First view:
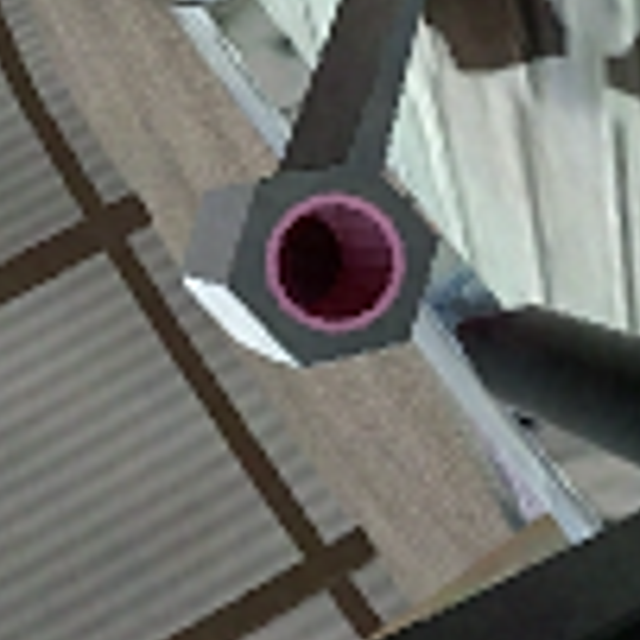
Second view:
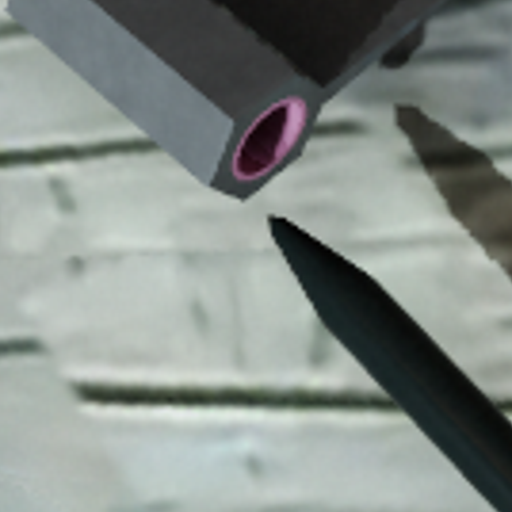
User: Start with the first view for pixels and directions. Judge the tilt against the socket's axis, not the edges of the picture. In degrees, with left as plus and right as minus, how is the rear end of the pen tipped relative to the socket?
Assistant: -4°
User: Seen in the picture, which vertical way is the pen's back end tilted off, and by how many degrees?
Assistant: Down, 5°
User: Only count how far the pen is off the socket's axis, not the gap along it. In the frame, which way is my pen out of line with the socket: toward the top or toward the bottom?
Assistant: bottom
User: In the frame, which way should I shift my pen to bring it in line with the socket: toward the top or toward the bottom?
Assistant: top
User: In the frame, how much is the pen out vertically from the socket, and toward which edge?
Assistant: 5.3 mm, toward the bottom edge
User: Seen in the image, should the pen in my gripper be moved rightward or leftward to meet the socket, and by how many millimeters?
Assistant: Leftward, 9.5 mm
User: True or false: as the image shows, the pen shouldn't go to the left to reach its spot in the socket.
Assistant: False
